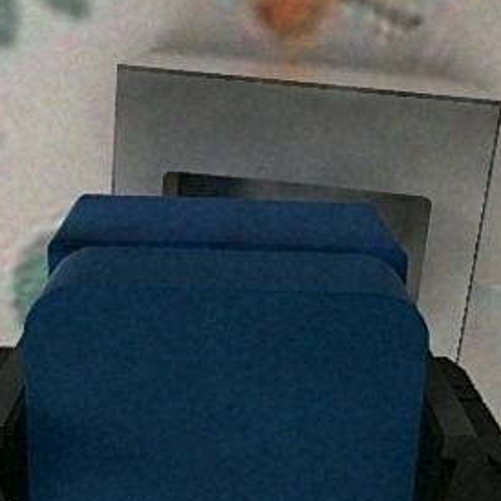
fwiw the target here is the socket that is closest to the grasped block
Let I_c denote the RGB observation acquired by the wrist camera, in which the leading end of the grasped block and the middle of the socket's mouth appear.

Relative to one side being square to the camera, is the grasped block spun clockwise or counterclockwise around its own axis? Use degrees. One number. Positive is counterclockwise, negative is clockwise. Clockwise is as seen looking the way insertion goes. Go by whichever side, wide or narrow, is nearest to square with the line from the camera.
-1
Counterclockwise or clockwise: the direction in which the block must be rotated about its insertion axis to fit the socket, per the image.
clockwise
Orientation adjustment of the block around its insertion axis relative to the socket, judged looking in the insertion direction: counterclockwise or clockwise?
clockwise
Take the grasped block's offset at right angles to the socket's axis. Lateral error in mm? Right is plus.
-14 mm
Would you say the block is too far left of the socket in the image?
Yes
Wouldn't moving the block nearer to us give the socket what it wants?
No
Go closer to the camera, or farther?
Farther.
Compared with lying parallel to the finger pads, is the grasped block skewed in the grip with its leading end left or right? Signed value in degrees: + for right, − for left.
0
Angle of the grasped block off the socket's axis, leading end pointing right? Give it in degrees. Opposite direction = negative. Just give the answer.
-4
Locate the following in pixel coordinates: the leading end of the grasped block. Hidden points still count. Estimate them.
(223, 331)
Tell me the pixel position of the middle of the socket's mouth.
(284, 306)
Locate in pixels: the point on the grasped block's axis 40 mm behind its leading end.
(221, 438)
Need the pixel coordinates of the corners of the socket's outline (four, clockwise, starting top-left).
(163, 169), (434, 196), (397, 433), (148, 405)
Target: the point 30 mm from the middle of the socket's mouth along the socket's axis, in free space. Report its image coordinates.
(284, 366)
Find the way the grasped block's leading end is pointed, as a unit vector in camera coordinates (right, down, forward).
[-0.02, -0.22, 0.97]
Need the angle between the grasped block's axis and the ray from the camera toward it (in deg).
26°
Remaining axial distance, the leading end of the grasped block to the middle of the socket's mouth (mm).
21 mm
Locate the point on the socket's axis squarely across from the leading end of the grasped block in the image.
(284, 346)
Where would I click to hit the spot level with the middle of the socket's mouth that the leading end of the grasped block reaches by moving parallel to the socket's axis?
(230, 292)
